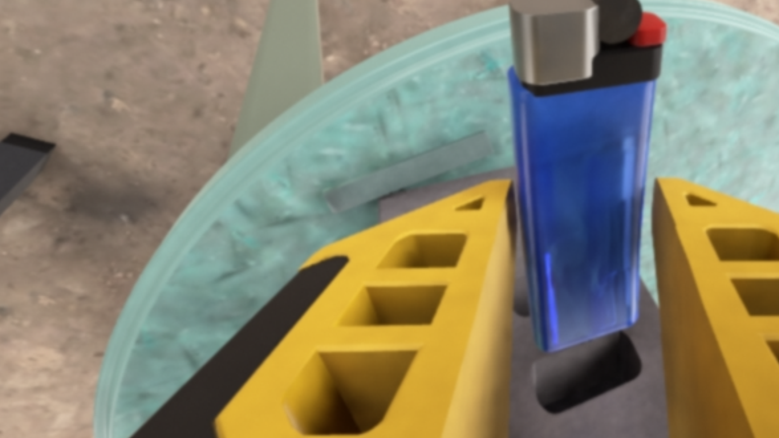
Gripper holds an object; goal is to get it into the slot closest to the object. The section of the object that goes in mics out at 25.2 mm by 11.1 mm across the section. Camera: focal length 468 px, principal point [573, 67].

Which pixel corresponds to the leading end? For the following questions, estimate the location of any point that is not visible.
[584, 319]
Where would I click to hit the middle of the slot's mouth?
[587, 370]
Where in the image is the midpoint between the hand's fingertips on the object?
[584, 192]
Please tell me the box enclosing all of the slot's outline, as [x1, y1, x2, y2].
[530, 331, 641, 413]
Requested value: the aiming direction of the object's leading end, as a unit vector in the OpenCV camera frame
[0.00, 0.88, 0.47]
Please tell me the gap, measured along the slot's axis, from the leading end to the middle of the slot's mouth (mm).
18.8
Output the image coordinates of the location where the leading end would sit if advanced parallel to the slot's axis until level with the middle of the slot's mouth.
[583, 368]
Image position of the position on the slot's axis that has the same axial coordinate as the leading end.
[589, 321]
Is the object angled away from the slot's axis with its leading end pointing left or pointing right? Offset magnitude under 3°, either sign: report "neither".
neither
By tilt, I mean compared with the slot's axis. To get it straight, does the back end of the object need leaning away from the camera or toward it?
Away from the camera
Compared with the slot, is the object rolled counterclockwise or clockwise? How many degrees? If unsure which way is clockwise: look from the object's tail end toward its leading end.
5.1° clockwise
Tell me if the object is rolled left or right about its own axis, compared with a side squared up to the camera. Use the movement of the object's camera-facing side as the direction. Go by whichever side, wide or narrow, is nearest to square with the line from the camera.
right
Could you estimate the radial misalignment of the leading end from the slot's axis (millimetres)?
1.2
